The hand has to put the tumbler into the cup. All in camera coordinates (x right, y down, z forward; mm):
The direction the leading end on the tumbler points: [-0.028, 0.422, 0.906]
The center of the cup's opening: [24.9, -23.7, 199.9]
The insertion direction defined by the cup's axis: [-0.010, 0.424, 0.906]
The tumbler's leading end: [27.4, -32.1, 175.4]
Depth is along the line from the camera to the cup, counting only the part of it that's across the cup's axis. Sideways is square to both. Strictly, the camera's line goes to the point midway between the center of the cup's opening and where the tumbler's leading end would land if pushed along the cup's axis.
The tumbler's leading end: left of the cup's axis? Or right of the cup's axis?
right
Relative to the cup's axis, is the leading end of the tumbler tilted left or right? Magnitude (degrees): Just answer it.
left, 1.0°
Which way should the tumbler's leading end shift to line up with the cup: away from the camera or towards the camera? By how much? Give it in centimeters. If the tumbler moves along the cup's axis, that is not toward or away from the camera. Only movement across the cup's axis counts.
away, 0.22 cm
